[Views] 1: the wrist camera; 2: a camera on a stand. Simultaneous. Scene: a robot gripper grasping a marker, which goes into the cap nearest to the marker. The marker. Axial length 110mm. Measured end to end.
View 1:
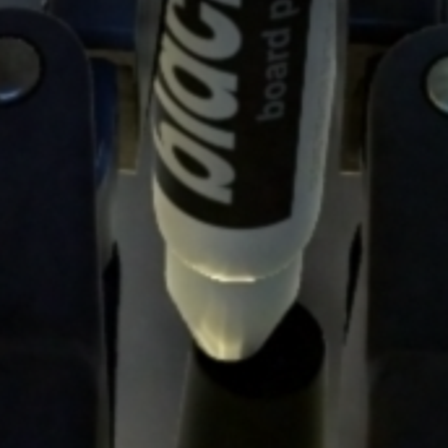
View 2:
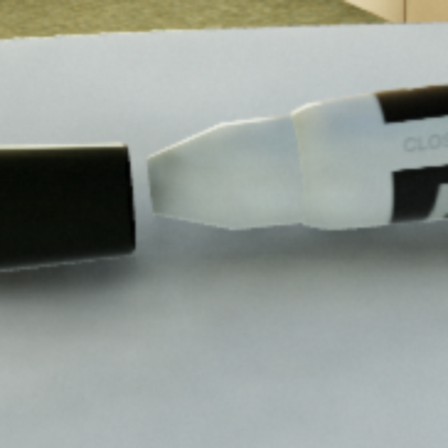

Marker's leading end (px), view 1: (229, 329)
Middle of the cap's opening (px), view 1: (259, 344)
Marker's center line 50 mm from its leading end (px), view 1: (246, 8)
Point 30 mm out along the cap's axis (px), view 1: (274, 160)
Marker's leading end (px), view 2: (150, 185)
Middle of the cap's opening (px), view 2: (128, 199)
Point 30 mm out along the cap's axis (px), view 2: (371, 182)
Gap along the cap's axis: 3 mm
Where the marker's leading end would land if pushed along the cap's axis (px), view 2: (129, 187)
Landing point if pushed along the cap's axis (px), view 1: (228, 345)

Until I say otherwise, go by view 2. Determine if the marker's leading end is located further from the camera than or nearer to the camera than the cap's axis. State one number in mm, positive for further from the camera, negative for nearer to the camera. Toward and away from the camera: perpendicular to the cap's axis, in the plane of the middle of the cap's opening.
3

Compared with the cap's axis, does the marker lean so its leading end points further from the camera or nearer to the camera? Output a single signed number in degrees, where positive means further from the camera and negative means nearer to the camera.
0

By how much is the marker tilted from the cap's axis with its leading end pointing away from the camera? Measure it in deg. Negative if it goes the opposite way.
0

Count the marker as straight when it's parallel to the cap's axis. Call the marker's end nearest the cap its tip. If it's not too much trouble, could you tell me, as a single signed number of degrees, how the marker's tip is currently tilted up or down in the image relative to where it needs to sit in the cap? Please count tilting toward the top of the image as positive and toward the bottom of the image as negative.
-2°

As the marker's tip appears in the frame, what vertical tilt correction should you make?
Tip tilted up

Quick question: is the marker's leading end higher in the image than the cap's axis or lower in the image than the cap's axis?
Higher

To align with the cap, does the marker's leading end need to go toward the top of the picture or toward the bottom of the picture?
Down
